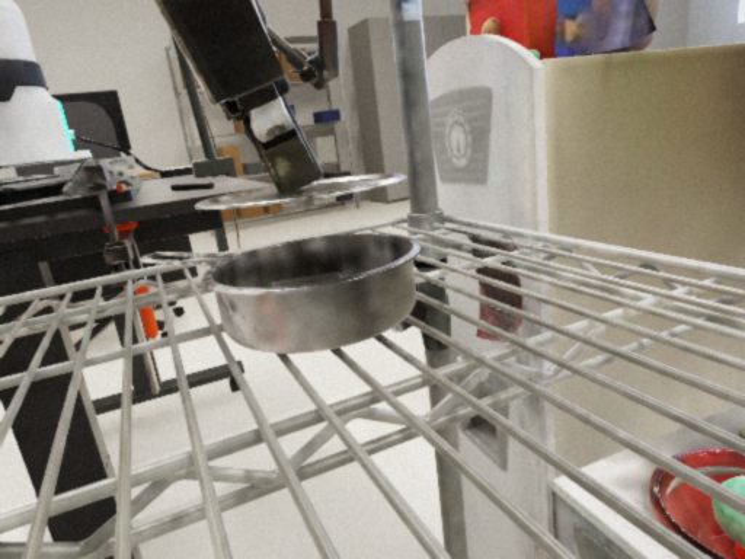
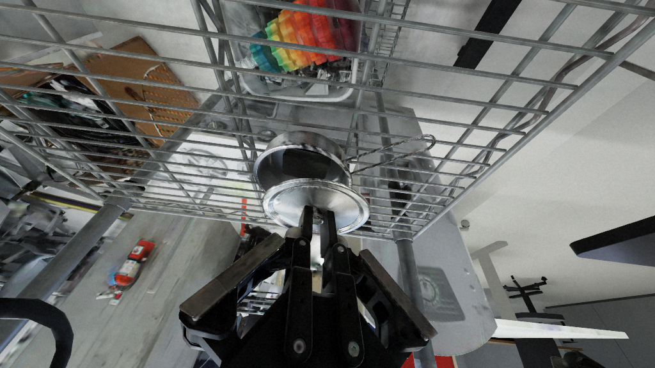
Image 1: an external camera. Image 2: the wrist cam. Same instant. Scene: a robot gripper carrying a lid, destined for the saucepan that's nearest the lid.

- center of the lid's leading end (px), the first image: x=303, y=193
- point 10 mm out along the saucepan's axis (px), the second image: x=301, y=191
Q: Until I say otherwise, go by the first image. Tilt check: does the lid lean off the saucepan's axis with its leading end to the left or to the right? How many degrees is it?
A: 0 deg
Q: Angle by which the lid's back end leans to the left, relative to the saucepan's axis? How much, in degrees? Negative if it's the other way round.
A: 0
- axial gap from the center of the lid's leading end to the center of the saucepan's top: 27.0 mm
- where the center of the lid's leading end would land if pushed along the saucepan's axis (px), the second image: x=319, y=188
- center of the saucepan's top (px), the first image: x=312, y=255
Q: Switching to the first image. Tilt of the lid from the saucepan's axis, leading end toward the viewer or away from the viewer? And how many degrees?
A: toward, 1 deg
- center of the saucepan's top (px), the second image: x=302, y=183
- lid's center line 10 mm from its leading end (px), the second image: x=315, y=221
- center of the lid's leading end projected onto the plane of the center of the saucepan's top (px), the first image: x=312, y=248
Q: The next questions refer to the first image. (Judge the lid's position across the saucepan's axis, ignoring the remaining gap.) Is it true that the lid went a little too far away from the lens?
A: Yes
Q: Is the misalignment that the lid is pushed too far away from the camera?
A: Yes
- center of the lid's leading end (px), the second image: x=316, y=211
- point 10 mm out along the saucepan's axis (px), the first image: x=309, y=234
